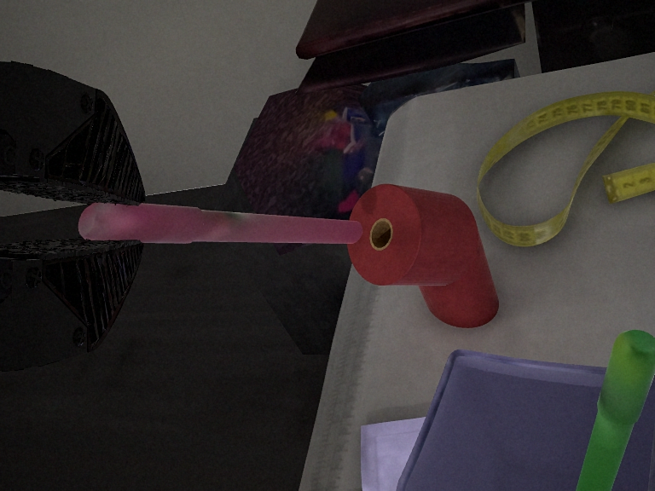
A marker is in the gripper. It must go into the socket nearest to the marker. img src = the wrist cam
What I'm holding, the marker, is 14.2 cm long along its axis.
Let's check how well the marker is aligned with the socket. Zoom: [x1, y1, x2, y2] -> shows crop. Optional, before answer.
[270, 160, 430, 320]
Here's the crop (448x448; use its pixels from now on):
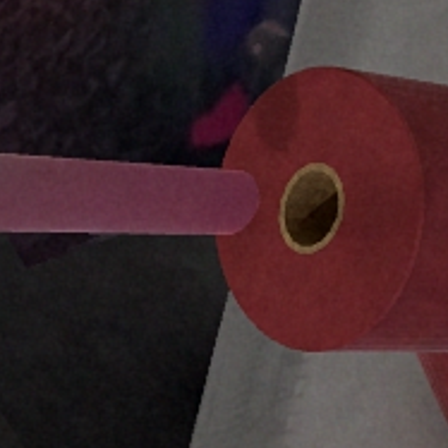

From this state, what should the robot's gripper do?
Tilt the marker's tail end 12° to the far side, pivoting on its leading end. Shift the marker 1.8 mm to the near side. Then slide it straight in.

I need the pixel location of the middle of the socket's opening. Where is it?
(310, 208)

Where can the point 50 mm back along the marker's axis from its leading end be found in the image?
(54, 191)

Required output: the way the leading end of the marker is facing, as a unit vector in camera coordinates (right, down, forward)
[0.60, 0.01, 0.80]

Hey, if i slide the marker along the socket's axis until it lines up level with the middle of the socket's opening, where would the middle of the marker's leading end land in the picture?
(303, 207)

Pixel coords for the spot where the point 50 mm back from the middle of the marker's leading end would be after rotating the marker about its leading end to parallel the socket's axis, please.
(9, 181)
